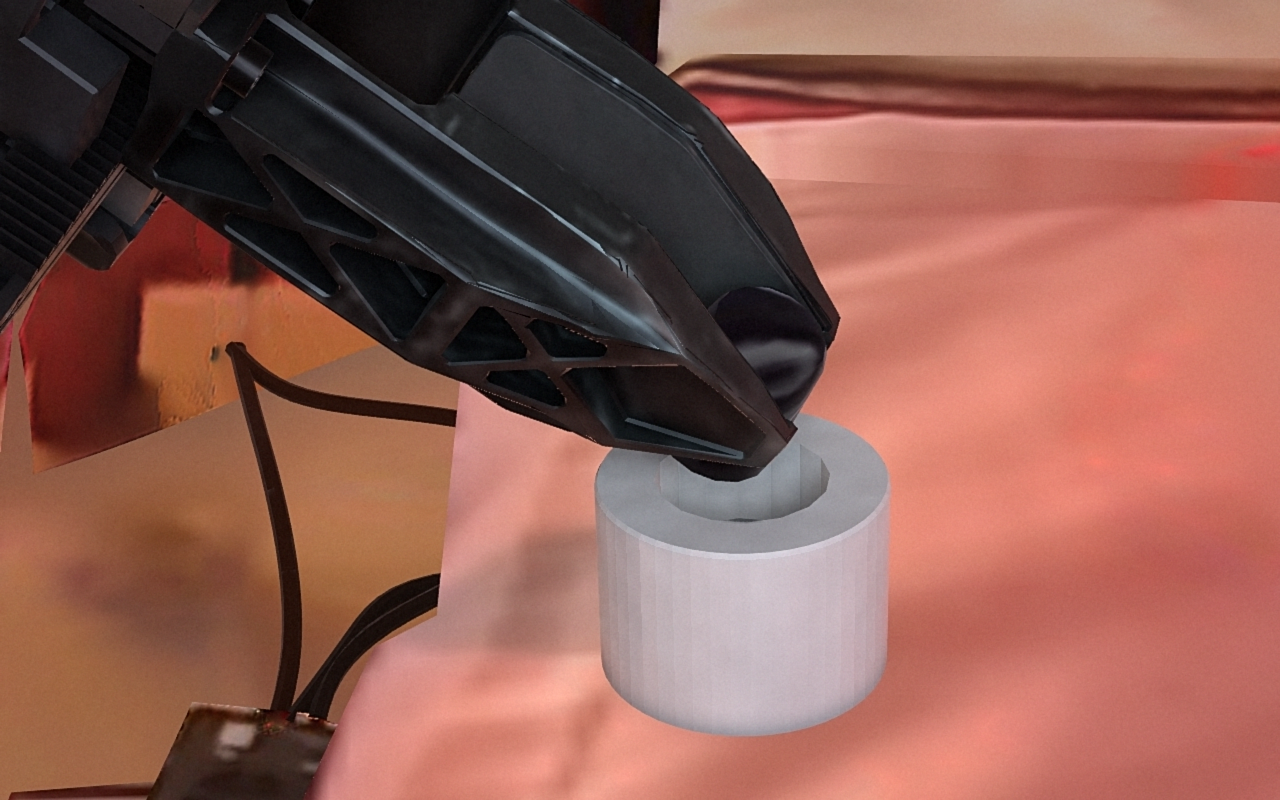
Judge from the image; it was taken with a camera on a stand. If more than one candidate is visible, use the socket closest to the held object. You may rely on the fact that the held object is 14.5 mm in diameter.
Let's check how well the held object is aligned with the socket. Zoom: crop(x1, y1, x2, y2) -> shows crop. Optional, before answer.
crop(480, 200, 890, 610)
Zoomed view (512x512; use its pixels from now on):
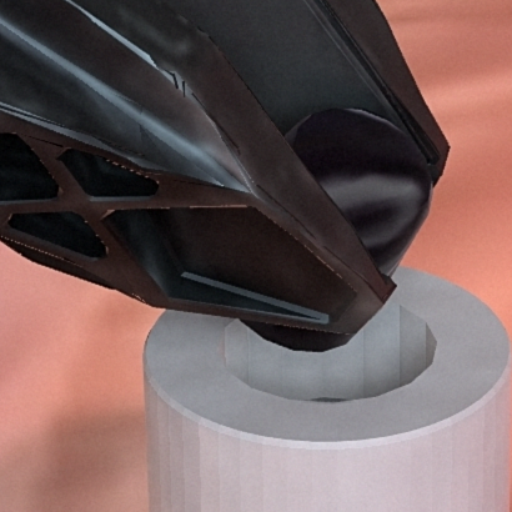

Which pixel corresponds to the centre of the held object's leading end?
[292, 290]

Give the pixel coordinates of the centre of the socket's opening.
[327, 345]

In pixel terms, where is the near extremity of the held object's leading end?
[283, 348]

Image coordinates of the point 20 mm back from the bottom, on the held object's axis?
[368, 153]

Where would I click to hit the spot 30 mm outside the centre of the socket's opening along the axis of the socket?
[324, 58]

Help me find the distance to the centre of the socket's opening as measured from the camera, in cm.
31.1 cm

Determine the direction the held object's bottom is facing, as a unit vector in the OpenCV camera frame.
[-0.32, 0.62, 0.71]

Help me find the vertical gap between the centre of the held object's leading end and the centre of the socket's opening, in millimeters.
5.5 mm

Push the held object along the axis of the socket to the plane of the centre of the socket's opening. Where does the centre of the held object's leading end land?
[293, 340]

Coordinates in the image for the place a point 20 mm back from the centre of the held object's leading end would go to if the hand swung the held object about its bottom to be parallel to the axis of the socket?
[289, 98]

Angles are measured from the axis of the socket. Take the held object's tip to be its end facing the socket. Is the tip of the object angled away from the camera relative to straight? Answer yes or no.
yes

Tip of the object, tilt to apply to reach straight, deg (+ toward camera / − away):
20°

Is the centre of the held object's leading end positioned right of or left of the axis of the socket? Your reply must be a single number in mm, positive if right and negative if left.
-3.2

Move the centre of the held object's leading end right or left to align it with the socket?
right

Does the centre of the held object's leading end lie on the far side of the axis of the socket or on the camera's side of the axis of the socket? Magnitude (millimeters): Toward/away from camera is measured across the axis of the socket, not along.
far side, 1.0 mm

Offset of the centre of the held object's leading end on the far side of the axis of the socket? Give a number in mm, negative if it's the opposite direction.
1.0
